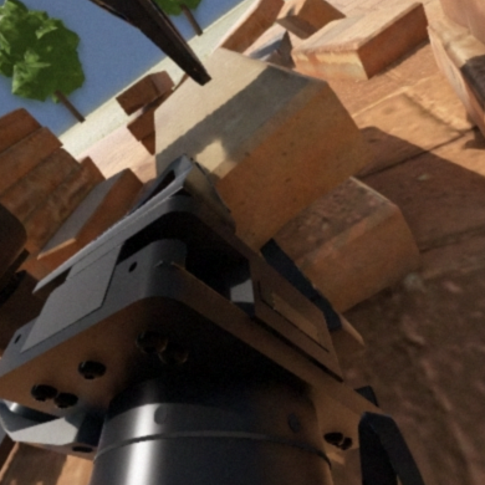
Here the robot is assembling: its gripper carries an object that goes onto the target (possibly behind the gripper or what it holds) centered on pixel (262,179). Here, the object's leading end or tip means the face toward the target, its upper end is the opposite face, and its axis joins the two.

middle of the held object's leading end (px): [241, 148]
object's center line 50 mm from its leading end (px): [199, 102]
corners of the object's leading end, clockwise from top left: [185, 144], [251, 82], [378, 156], [222, 281]
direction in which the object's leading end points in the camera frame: [0.65, 0.61, 0.45]
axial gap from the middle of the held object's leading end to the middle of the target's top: 33.4 mm
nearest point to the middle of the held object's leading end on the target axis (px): [241, 148]
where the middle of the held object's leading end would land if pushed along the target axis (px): [262, 178]
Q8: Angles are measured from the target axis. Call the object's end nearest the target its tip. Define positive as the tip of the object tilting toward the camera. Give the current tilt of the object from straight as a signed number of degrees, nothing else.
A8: -5.3
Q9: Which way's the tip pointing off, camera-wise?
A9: Away from the camera.
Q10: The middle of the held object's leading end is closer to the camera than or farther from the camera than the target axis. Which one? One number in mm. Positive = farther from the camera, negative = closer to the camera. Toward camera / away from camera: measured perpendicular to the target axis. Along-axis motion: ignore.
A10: 0.6
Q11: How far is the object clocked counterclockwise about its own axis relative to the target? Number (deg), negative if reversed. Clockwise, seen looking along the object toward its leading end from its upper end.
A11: -0.8
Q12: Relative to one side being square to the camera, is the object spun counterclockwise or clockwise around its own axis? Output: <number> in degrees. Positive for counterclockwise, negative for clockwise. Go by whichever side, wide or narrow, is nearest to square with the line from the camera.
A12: -3.2
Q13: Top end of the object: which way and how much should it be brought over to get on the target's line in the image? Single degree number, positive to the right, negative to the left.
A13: 8.4°
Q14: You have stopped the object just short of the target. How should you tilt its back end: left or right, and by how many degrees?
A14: Right, 8.4°
